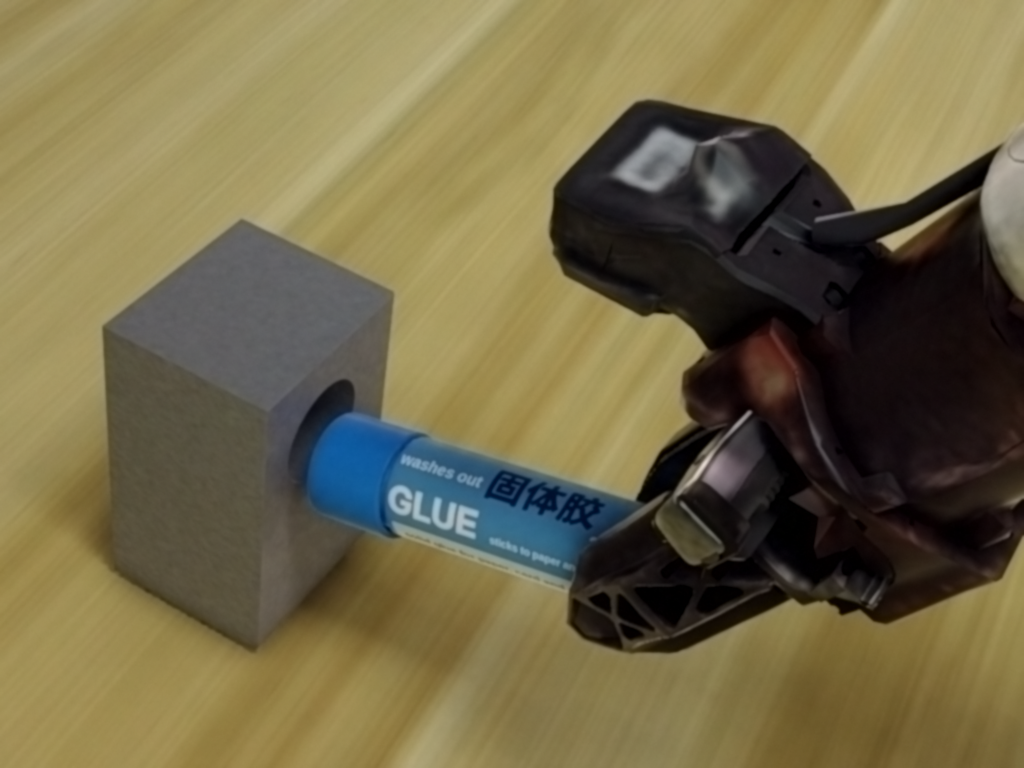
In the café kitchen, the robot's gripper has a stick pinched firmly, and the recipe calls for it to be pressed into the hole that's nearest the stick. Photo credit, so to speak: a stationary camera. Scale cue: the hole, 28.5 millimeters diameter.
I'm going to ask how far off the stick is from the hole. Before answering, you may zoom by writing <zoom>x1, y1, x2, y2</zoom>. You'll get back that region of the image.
<zoom>130, 228, 670, 768</zoom>
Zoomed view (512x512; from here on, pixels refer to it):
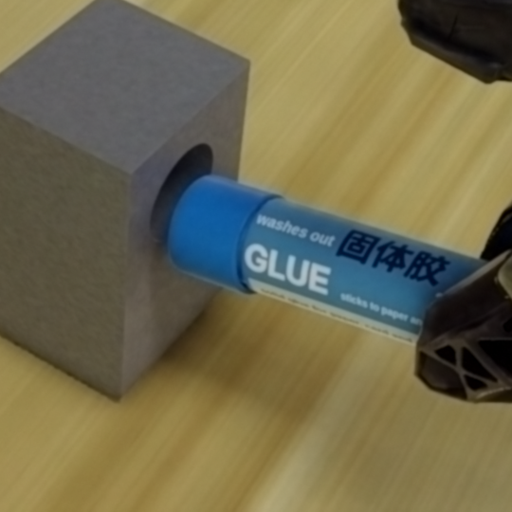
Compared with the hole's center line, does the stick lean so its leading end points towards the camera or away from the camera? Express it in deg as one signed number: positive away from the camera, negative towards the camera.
12
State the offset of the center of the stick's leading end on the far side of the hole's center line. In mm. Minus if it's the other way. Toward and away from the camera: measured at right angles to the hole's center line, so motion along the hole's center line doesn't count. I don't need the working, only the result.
2.4
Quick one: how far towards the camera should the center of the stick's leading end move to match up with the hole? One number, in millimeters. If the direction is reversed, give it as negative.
2.4
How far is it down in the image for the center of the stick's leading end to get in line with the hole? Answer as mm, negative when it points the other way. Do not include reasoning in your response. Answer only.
-5.1
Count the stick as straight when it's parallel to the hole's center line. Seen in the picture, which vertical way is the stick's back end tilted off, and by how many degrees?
Up, 8°
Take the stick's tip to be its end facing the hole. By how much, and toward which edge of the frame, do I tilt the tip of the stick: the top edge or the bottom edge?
8° toward the top edge
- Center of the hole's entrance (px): [182, 192]
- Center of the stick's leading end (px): [198, 223]
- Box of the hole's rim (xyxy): [149, 143, 213, 241]
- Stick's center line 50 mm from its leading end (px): [363, 277]
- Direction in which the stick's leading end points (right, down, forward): [-0.85, -0.24, 0.46]
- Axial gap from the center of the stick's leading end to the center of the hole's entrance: 7.1 mm
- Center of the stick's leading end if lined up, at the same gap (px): [204, 204]
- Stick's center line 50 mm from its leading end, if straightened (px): [365, 310]
